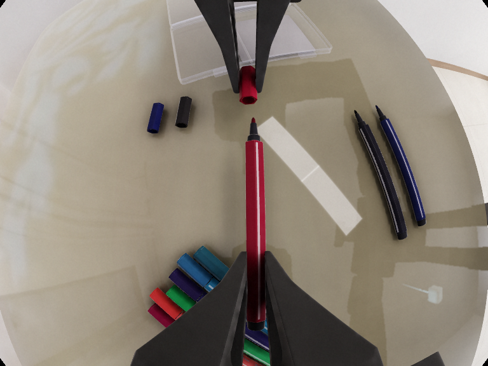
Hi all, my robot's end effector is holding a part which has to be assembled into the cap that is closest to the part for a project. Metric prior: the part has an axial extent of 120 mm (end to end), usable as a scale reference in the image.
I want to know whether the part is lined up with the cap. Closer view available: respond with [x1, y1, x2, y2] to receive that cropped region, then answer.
[210, 90, 310, 190]
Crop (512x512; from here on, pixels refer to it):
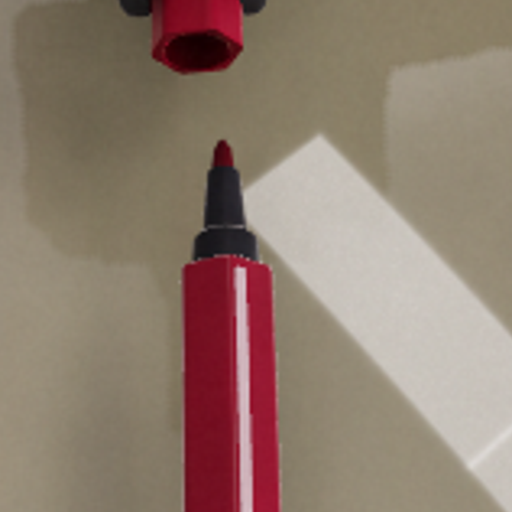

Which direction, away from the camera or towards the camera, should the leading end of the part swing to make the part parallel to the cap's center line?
towards

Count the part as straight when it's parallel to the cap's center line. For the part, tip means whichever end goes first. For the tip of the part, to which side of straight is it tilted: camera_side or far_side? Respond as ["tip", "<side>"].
["tip", "far_side"]

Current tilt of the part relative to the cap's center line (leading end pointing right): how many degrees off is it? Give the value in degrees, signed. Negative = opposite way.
0

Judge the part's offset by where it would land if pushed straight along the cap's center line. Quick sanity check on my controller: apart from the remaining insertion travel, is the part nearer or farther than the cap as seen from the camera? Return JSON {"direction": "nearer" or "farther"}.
{"direction": "nearer"}

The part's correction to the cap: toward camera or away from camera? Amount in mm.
Away from camera, 2 mm.
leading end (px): (222, 139)
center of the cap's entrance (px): (196, 52)
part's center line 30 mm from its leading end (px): (228, 381)
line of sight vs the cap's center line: 57°
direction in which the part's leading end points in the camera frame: [-0.01, -0.97, 0.23]
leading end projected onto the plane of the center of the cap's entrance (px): (219, 42)
